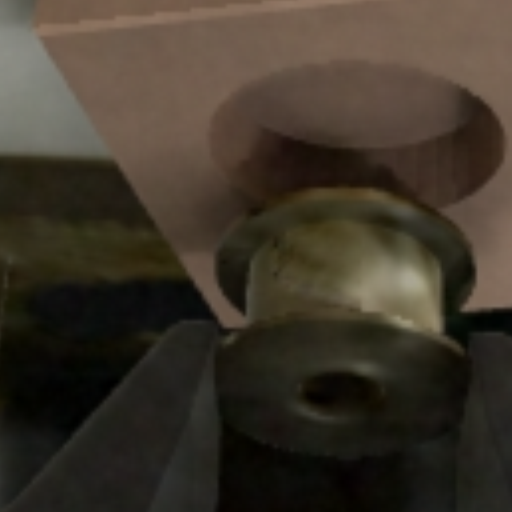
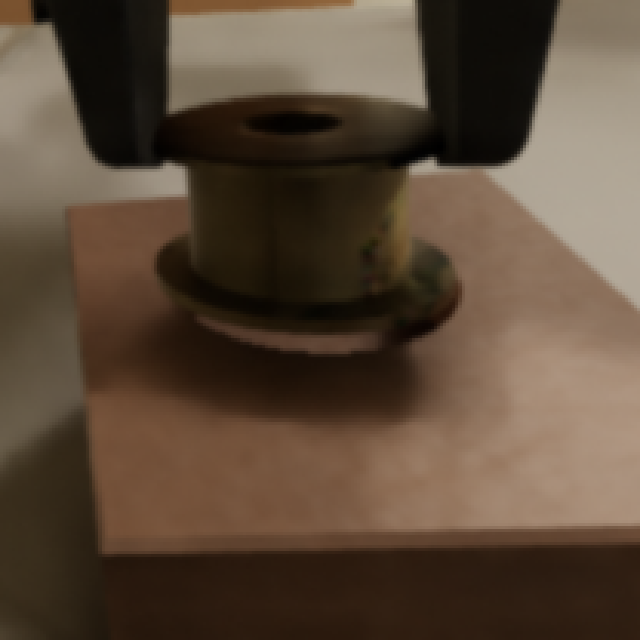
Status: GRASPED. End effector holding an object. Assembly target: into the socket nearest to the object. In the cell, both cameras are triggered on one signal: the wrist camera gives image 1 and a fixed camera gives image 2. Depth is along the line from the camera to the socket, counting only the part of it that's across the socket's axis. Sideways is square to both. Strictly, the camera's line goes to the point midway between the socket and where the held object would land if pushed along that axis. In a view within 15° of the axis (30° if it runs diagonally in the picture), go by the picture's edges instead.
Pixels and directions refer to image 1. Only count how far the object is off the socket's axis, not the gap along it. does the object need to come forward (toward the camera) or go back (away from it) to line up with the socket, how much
forward, 9 mm
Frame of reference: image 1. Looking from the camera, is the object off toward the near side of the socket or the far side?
Far side
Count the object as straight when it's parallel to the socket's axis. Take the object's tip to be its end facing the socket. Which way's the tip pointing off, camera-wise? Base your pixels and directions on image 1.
Away from the camera.
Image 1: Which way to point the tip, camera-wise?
Toward the camera.
